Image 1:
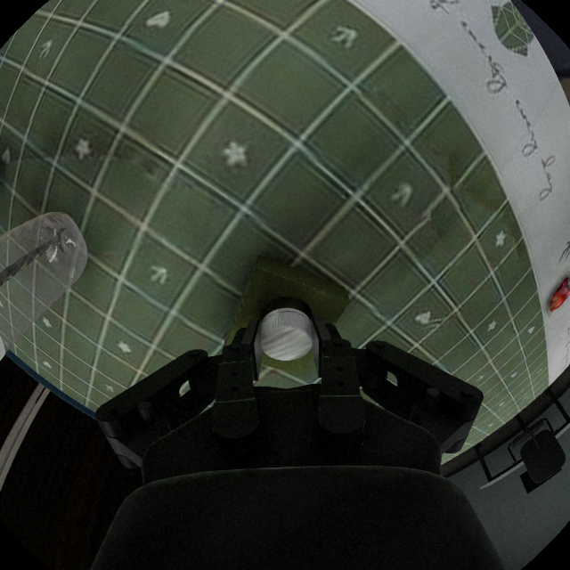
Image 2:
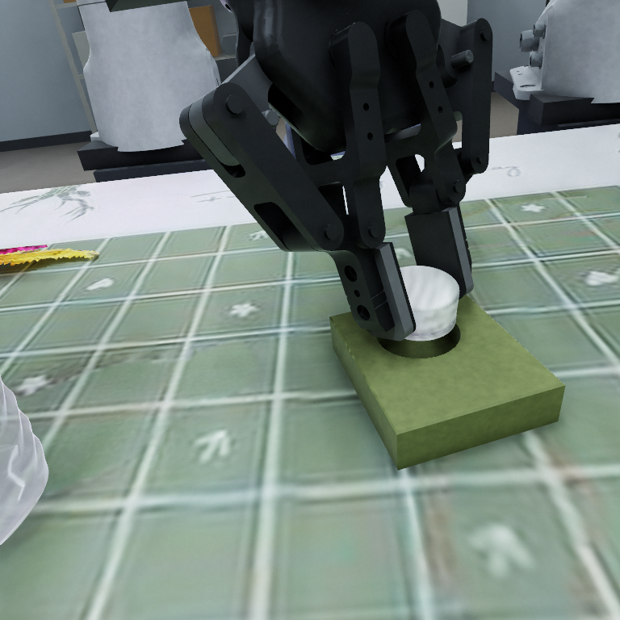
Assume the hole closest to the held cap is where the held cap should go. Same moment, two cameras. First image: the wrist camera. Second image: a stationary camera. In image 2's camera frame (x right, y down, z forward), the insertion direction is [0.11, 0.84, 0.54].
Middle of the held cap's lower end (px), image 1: (286, 326)
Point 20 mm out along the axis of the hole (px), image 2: (417, 292)
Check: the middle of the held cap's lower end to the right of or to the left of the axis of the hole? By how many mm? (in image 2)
Left, 0.2 mm
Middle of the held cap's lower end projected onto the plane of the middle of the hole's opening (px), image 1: (285, 318)
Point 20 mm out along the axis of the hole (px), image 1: (287, 339)
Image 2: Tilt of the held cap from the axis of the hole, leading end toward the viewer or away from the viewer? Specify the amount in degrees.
Away, 3.6°
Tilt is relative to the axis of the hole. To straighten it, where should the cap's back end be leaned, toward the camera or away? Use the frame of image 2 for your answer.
It should be leaned away from the camera.
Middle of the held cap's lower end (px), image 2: (417, 316)
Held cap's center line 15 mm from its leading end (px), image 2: (419, 287)
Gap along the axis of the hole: 8.2 mm
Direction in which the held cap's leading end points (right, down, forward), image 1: [-0.03, -0.58, 0.81]
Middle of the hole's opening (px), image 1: (285, 318)
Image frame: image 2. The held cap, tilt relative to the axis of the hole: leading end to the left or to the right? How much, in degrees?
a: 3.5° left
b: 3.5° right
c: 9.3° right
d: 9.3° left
a
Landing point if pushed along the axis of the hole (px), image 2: (417, 332)
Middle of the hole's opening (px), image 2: (417, 332)
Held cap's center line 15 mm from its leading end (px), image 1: (286, 344)
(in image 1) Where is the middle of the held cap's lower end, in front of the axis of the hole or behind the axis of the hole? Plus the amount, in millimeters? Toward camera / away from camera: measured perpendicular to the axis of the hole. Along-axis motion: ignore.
In front, 0.2 mm
